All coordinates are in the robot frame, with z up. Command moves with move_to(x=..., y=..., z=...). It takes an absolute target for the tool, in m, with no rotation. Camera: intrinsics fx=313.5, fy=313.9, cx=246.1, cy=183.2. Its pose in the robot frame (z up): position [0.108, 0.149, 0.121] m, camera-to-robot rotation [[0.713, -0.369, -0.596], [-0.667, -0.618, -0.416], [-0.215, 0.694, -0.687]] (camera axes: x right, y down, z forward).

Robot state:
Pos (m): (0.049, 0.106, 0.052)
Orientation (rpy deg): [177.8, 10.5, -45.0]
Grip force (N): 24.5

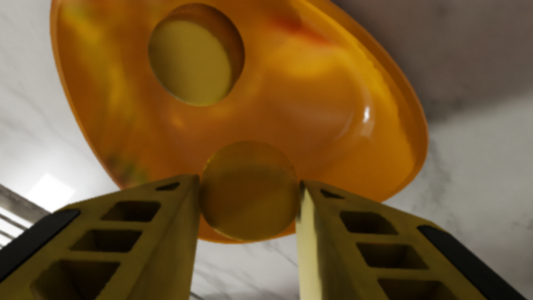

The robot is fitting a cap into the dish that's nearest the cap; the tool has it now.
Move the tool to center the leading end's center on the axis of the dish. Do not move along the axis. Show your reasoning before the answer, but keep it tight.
Now at (0.049, 0.106, 0.052)
Move by (-0.001, 0.013, 0.000)
x: 0.049 - 0.001 = 0.048
y: 0.106 + 0.013 = 0.119
z: 0.052 + 0.000 = 0.052
So: move_to(x=0.048, y=0.119, z=0.052)
